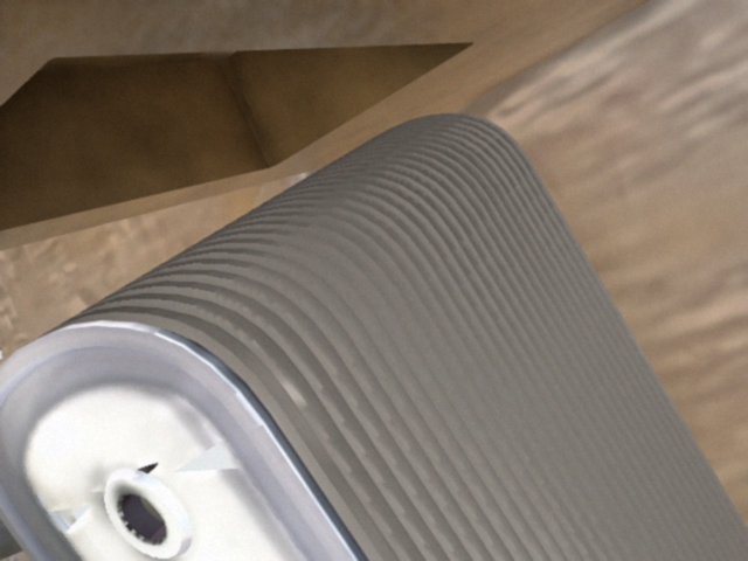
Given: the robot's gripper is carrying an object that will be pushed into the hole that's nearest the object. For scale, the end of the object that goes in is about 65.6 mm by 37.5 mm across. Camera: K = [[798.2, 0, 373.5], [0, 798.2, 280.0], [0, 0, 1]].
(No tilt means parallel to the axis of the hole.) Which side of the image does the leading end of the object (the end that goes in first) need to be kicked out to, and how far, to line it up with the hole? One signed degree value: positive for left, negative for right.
-8°
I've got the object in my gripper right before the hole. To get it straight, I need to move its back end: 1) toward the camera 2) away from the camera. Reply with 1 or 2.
1
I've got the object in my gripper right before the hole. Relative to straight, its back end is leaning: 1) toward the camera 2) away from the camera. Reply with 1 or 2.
2
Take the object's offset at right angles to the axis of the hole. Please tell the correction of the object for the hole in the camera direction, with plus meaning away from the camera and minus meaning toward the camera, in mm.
+2.8 mm
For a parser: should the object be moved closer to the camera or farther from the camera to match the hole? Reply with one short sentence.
It should be moved farther from the camera.
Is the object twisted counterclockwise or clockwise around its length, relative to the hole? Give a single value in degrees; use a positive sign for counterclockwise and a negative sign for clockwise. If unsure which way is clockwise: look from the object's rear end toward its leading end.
1
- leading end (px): (248, 211)
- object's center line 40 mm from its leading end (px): (434, 497)
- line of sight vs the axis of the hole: 77°
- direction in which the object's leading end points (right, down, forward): [-0.53, -0.84, -0.13]
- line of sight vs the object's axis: 89°
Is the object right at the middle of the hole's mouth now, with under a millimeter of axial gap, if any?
no
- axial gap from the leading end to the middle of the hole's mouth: 10.0 mm
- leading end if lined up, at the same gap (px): (248, 215)
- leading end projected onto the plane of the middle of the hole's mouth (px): (210, 130)
